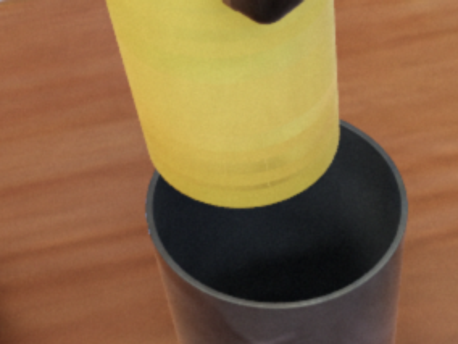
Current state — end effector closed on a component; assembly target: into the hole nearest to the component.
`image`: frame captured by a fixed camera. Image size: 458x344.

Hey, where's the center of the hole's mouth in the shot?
(279, 201)
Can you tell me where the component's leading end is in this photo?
(244, 134)
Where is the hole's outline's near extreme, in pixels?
(289, 302)
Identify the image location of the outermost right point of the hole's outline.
(400, 193)
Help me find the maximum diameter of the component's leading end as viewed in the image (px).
192 px
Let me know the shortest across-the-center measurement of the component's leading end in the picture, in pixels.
143 px
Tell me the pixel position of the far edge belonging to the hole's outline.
(269, 110)
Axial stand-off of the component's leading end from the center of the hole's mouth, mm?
15.4 mm
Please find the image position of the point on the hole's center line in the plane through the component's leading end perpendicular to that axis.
(274, 137)
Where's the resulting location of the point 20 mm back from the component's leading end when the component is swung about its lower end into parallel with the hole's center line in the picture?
(233, 32)
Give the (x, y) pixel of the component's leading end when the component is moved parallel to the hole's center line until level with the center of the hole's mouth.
(251, 198)
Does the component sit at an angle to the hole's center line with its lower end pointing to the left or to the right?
Right
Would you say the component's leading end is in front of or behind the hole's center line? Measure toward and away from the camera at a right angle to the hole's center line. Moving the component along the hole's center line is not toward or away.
Behind
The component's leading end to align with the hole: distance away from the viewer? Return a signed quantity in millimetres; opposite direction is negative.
-1.0
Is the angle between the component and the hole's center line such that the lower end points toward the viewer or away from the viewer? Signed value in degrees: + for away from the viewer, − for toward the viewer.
1
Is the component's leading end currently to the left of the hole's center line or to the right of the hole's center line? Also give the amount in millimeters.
Left, 4.5 mm
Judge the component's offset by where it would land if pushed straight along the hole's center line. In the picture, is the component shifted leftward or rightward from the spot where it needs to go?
It's shifted leftward.
